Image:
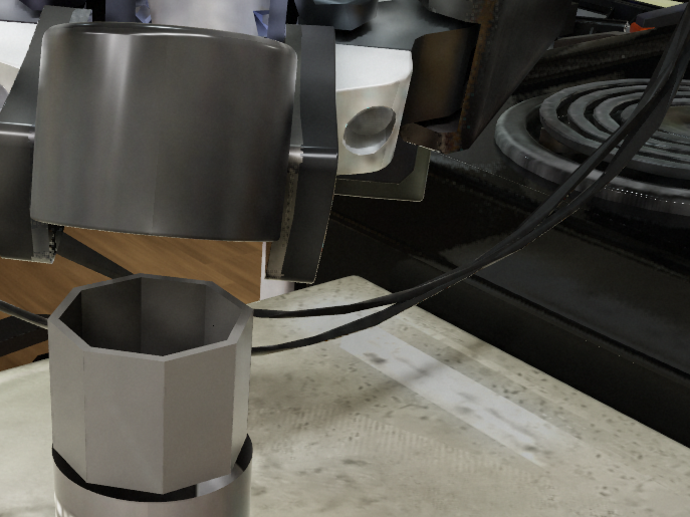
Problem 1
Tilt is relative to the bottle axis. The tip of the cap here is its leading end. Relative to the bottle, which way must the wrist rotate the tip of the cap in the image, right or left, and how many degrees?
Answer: Right, 5 degrees

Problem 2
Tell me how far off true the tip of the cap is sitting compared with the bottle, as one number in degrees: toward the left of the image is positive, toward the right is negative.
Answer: 5°

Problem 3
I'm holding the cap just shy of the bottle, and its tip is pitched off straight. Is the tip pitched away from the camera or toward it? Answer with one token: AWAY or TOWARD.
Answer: TOWARD
